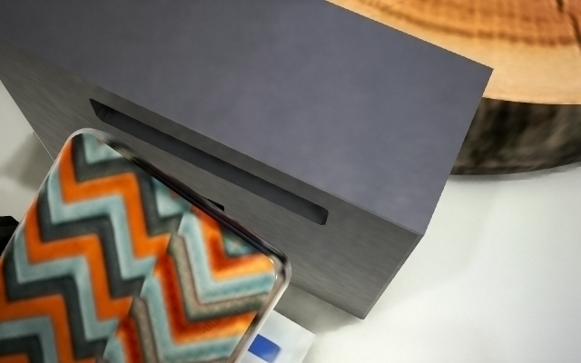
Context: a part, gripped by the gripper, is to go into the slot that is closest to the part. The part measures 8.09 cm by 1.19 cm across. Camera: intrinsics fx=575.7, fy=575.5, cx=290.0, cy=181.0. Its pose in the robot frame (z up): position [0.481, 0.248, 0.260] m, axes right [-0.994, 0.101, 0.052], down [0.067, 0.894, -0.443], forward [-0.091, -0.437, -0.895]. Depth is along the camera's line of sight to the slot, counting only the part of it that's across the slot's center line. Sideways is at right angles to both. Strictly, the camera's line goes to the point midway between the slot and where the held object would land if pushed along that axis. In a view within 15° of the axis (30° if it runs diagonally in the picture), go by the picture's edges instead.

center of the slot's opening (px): [205, 161]
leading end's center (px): [186, 189]
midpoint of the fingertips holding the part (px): [124, 327]
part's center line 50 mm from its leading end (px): [103, 328]
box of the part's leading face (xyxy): [83, 122, 294, 261]
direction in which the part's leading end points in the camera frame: [0.52, -0.85, -0.08]
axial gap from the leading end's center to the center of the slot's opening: 1.1 cm
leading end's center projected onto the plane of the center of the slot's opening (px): [204, 161]
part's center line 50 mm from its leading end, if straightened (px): [87, 341]

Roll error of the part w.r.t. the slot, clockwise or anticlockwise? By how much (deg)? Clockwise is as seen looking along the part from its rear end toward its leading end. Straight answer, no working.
anticlockwise, 4 deg

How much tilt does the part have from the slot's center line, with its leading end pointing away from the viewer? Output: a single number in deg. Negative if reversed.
-29

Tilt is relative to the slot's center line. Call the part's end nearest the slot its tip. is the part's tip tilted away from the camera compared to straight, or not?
no

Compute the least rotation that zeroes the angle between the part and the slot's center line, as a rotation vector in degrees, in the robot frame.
[24, -15, 7]

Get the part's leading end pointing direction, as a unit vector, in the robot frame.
[-0.57, -0.67, 0.48]
